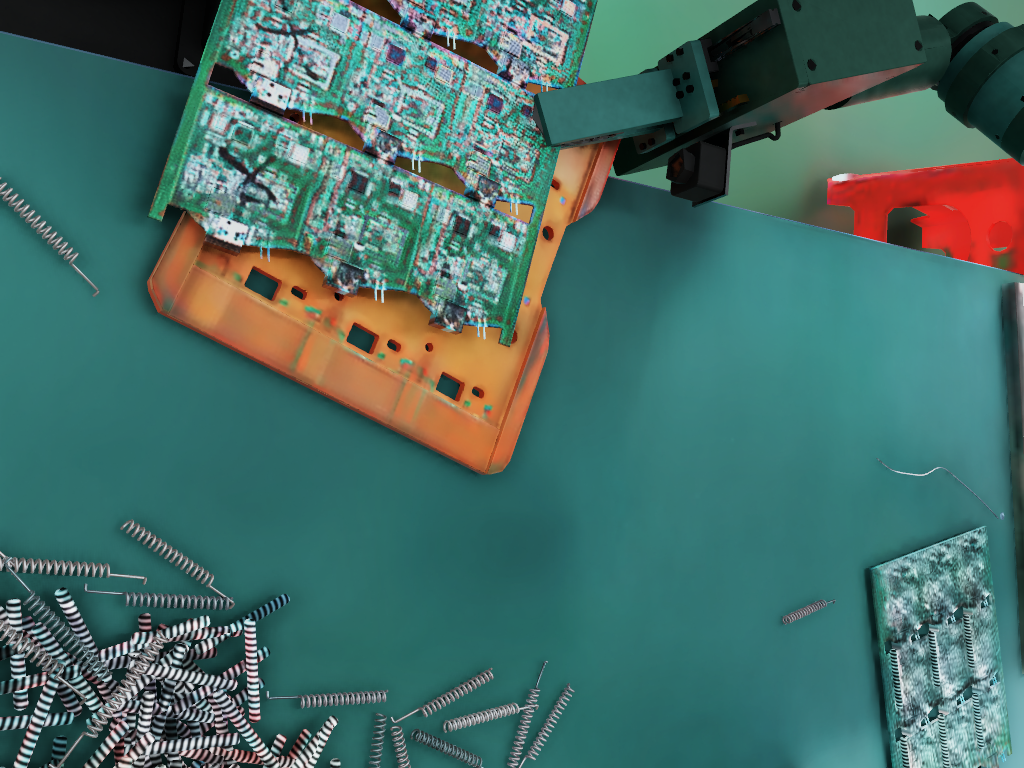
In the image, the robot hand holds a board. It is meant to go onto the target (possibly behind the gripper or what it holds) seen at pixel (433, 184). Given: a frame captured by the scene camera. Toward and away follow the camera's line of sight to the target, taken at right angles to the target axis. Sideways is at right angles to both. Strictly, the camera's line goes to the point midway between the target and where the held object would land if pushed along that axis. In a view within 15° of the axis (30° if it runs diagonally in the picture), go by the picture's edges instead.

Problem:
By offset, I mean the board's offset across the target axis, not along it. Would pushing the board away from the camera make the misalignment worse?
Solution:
No
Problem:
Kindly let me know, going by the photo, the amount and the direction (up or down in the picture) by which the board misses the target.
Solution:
Up, 29.6 mm
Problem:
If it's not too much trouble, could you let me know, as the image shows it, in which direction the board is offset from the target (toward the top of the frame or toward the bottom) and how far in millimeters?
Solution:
Toward the top of the frame, 29.6 mm
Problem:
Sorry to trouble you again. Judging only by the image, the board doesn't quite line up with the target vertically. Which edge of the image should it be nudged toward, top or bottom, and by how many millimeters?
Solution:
Bottom, 29.6 mm
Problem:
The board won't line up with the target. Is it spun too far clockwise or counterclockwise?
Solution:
It's spun 8° too far counterclockwise.
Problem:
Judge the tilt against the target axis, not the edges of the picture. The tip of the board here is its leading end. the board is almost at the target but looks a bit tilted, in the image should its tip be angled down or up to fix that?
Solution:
its tip should be angled up.
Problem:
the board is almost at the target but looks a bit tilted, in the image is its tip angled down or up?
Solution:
its tip is angled down.
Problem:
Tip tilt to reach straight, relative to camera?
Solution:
8° toward the camera.
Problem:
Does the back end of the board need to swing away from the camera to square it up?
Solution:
Yes
